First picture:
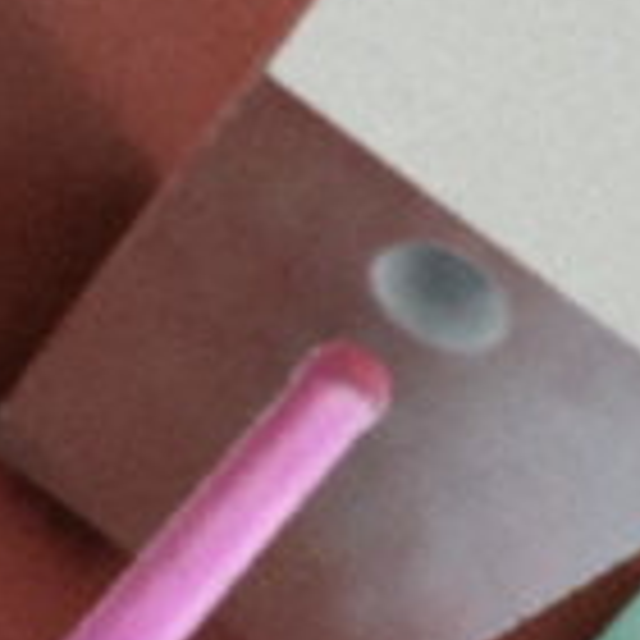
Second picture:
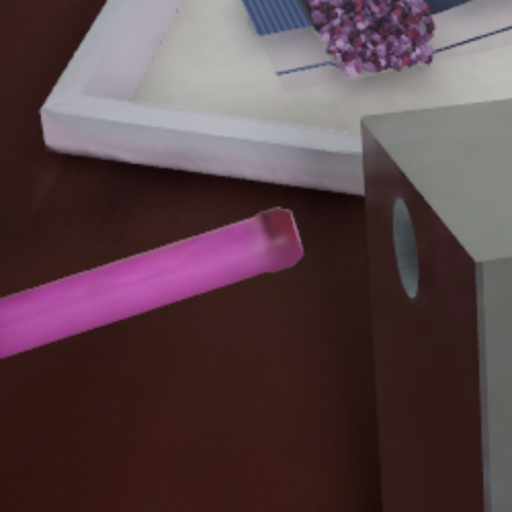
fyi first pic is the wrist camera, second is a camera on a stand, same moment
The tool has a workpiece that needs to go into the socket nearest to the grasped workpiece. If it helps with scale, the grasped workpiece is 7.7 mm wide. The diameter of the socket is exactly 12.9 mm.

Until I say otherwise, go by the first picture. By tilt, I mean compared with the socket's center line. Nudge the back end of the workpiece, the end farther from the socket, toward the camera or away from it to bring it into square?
Toward the camera

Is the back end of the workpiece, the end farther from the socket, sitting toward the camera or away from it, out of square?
Away from it

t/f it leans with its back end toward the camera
false

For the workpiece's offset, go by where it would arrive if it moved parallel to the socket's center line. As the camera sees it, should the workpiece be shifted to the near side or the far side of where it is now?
the far side

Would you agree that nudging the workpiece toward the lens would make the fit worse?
Yes

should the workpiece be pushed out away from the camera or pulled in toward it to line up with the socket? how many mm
pushed out away from the camera, 3.5 mm

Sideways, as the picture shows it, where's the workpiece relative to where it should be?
Too far left

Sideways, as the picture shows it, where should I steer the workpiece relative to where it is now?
Further right

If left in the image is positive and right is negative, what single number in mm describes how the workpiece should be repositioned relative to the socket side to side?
-2.7 mm

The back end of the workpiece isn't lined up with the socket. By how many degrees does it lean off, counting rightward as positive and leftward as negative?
-8°

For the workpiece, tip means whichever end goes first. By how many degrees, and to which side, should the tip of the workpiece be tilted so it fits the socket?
8° to the left

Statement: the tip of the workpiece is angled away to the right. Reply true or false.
true
